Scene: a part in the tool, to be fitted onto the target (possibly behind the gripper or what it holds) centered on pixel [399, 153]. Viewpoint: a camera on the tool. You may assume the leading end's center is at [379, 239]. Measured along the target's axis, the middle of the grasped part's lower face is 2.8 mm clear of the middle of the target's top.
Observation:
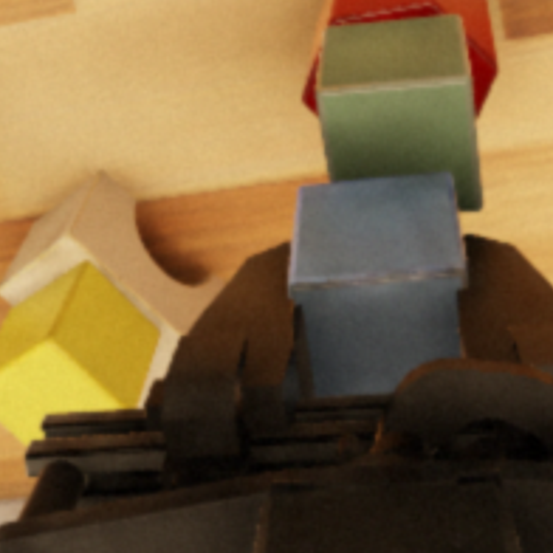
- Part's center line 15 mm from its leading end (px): [386, 291]
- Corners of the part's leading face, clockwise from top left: [296, 182], [451, 167], [459, 294], [312, 307]
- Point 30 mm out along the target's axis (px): [401, 254]
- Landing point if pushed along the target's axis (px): [379, 230]
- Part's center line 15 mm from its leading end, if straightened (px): [379, 292]

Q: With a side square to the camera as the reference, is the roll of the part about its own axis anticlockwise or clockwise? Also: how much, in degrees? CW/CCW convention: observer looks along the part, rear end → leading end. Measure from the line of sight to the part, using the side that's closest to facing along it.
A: Clockwise, 2°

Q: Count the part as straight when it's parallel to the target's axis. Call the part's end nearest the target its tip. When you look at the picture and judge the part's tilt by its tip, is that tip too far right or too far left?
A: The tip is too far left.

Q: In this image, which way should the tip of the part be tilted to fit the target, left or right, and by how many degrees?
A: Right, 5 degrees

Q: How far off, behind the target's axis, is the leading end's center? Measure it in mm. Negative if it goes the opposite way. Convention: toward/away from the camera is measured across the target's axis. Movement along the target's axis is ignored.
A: 17.7

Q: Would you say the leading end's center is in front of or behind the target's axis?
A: Behind

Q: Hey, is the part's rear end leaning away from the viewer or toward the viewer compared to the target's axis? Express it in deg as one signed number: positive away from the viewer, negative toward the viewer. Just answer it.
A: -1

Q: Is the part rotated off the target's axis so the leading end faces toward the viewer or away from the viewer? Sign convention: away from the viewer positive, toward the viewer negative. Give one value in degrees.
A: 1

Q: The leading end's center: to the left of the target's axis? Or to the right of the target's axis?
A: Left
